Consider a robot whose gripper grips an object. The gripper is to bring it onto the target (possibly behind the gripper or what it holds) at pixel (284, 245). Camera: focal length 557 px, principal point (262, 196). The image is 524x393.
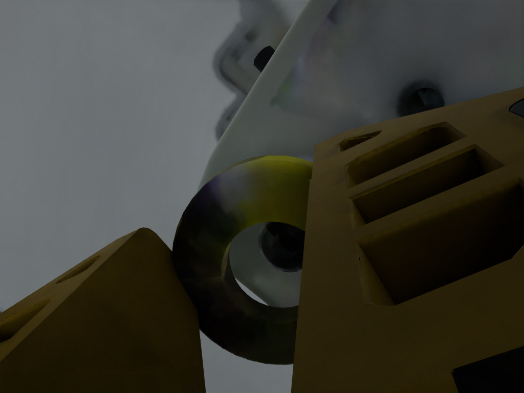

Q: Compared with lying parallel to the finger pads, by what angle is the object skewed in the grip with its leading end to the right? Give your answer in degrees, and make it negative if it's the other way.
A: 0
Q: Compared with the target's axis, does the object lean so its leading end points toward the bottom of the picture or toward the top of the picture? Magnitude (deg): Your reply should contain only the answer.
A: Up, 9°
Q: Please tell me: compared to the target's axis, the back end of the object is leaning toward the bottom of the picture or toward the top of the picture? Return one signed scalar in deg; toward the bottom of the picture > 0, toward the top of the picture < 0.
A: 9
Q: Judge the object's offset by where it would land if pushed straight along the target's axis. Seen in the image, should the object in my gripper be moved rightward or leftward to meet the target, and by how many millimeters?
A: Leftward, 2 mm
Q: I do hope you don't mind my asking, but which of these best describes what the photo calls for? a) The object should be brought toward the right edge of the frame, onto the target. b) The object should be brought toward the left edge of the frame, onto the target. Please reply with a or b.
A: b
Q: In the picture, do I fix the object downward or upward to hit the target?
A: Fix it downward in the picture.
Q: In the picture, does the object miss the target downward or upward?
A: It misses upward in the picture.
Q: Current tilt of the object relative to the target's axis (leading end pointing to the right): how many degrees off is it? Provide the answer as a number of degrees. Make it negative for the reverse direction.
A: -5
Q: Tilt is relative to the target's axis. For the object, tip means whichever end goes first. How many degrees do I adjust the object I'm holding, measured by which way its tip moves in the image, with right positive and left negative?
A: 5°
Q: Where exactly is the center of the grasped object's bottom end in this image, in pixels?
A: (277, 259)
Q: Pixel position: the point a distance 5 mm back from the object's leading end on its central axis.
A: (273, 272)
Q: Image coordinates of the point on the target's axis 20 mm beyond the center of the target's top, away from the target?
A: (261, 276)
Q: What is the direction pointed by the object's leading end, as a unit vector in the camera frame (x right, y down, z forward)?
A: [0.14, -0.32, 0.94]
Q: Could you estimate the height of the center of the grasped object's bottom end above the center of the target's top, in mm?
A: 15 mm
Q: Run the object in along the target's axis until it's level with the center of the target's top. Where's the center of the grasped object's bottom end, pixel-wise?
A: (293, 238)
